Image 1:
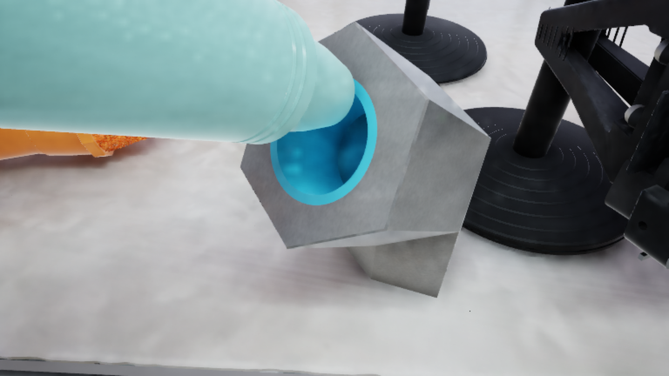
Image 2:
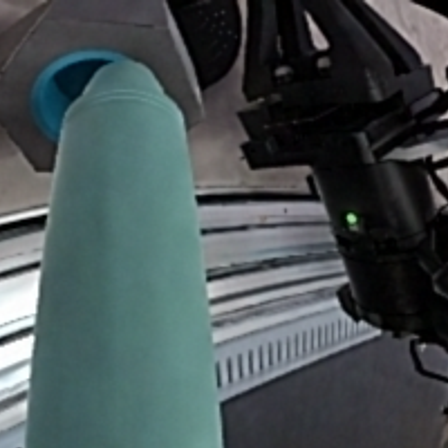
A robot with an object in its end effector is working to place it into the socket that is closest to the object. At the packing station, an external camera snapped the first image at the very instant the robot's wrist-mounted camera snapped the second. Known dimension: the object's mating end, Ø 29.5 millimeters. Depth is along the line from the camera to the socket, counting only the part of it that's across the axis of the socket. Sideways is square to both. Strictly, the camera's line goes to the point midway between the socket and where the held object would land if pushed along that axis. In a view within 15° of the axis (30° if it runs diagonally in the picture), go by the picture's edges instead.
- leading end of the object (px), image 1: [329, 94]
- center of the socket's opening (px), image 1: [318, 138]
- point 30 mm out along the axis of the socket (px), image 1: [234, 113]
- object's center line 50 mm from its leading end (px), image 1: [164, 47]
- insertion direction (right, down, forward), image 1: [0.59, 0.09, 0.81]
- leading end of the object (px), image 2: [123, 82]
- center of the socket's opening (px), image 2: [94, 103]
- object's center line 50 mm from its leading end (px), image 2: [121, 184]
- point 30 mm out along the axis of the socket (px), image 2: [86, 146]
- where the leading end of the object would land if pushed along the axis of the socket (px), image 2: [124, 79]
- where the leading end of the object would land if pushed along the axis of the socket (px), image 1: [335, 97]
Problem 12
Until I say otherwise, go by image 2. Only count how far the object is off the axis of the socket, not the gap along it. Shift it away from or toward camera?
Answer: Away
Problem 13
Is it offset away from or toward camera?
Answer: Toward
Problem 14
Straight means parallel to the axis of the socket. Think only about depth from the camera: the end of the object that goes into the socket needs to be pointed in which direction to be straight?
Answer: Away from the camera
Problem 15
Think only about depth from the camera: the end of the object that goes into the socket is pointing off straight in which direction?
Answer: Toward the camera
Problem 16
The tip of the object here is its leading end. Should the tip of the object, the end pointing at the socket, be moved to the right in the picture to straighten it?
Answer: Yes
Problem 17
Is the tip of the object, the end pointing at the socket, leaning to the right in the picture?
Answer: No
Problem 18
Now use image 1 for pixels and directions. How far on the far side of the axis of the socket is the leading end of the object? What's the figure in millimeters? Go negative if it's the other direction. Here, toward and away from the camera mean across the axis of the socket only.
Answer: -0.8
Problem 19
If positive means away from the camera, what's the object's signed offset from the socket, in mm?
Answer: -0.8 mm
